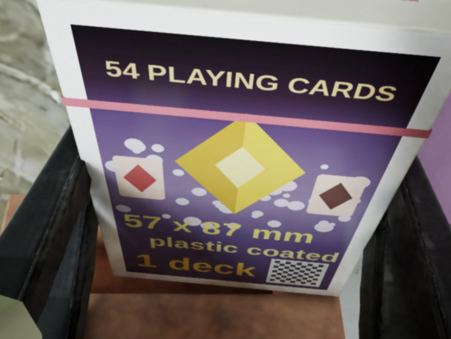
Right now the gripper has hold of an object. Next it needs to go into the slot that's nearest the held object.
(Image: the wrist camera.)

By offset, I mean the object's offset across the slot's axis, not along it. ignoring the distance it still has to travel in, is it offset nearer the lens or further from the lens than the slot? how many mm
nearer the lens, 1 mm

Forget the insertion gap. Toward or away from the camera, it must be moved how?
Away from the camera

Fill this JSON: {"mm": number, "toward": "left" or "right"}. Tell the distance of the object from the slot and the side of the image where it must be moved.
{"mm": 18, "toward": "left"}

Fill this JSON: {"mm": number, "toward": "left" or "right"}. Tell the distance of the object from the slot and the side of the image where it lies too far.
{"mm": 18, "toward": "right"}

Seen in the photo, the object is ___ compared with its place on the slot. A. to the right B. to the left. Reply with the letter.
A

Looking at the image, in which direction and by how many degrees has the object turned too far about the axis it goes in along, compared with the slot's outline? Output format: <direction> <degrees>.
clockwise 6

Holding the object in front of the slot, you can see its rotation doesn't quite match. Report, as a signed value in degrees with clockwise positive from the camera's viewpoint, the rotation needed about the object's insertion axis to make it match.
-6 degrees

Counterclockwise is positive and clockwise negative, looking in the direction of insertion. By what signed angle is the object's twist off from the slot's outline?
-6°
